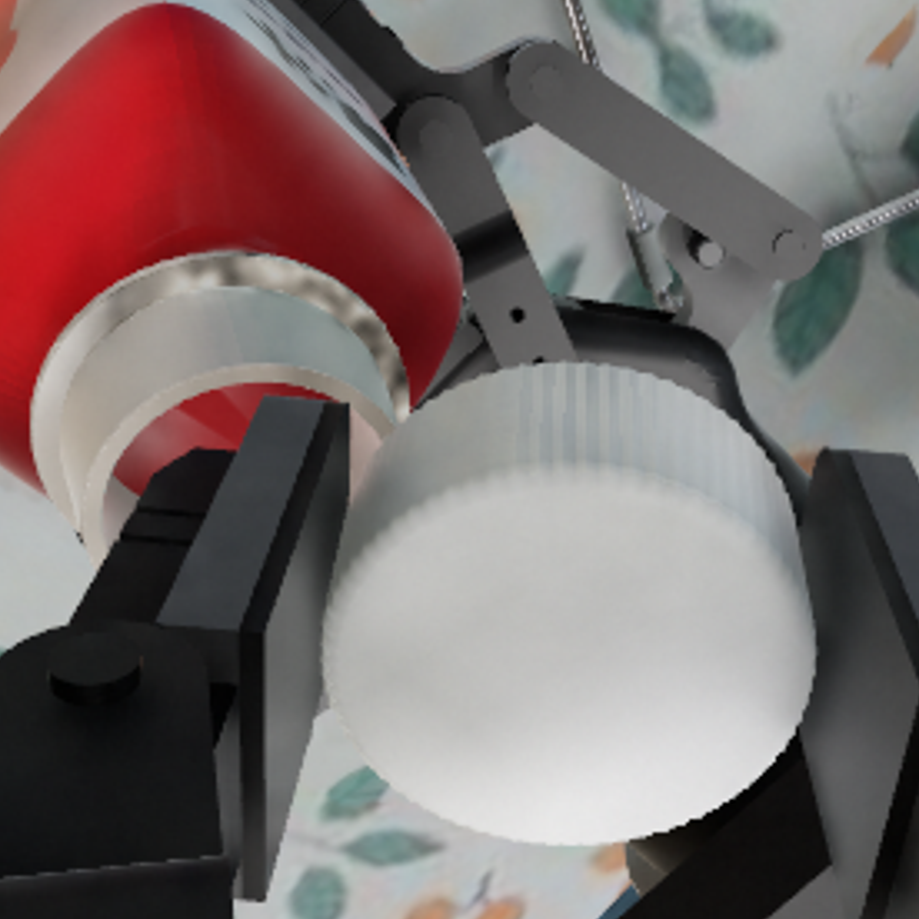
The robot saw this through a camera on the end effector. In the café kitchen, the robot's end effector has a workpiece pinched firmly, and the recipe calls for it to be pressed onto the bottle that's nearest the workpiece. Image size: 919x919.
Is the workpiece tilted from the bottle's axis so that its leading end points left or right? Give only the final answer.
Right
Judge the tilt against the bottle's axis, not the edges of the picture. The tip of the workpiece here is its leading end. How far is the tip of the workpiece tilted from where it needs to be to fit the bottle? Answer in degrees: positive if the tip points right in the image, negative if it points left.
+19°
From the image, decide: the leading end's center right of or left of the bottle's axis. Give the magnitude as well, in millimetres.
Right, 25 mm
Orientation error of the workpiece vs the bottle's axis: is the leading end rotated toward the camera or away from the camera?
Away
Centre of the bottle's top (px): (253,511)
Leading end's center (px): (569,559)
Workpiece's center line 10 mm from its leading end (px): (568,629)
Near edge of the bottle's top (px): (184,380)
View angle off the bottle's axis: 35°
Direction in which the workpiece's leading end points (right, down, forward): [0.01, -0.57, 0.82]
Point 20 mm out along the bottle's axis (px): (292,635)
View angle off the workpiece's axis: 36°
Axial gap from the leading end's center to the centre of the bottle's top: 24 mm
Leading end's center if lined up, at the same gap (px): (301,664)
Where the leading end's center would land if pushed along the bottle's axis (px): (490,423)
